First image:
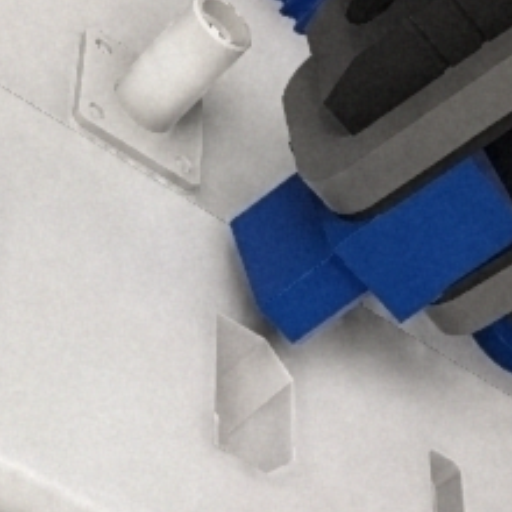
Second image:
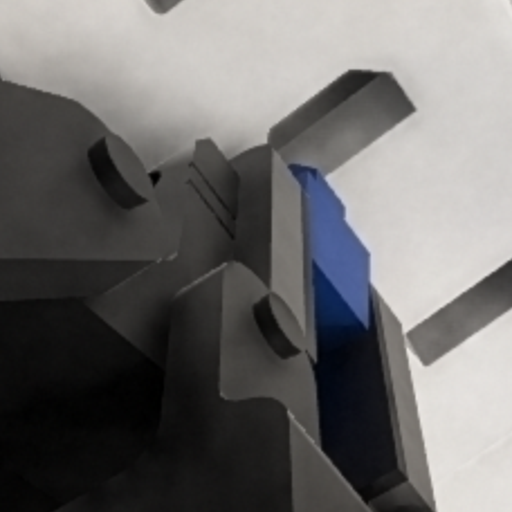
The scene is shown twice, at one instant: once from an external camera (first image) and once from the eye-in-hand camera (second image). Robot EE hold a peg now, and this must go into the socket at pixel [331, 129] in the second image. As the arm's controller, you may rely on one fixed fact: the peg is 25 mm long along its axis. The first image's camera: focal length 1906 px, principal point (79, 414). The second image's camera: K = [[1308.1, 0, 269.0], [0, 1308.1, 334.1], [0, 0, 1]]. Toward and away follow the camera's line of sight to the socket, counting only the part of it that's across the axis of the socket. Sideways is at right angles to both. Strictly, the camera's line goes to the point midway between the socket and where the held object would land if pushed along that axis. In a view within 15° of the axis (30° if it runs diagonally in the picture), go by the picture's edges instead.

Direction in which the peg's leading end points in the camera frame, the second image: [0.08, -0.55, 0.83]
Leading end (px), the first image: (265, 287)
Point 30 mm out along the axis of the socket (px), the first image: (464, 222)
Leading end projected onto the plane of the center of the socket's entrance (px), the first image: (242, 308)

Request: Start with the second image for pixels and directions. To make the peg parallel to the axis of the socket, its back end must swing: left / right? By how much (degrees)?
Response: Right, 15.7°

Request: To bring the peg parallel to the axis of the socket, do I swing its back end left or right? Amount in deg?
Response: Right, 15.7°
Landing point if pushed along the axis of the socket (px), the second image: (259, 198)
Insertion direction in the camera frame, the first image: [-0.58, 0.53, 0.62]
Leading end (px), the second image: (268, 215)
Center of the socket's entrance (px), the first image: (255, 397)

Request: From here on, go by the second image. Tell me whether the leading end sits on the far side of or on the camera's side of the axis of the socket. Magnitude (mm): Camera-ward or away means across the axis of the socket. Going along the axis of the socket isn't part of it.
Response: Far side, 3.4 mm

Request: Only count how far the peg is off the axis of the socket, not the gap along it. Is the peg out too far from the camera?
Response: Yes
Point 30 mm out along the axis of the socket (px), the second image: (422, 271)
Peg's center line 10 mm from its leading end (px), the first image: (343, 230)

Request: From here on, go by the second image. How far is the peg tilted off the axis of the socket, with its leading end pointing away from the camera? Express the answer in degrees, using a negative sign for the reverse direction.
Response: 13.3

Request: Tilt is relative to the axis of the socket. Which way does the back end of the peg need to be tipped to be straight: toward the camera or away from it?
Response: The back end needs to be tipped away from the camera.

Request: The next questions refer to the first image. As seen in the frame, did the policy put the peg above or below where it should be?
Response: Above

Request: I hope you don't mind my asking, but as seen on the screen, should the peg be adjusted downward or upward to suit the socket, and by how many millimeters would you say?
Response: Downward, 7.9 mm
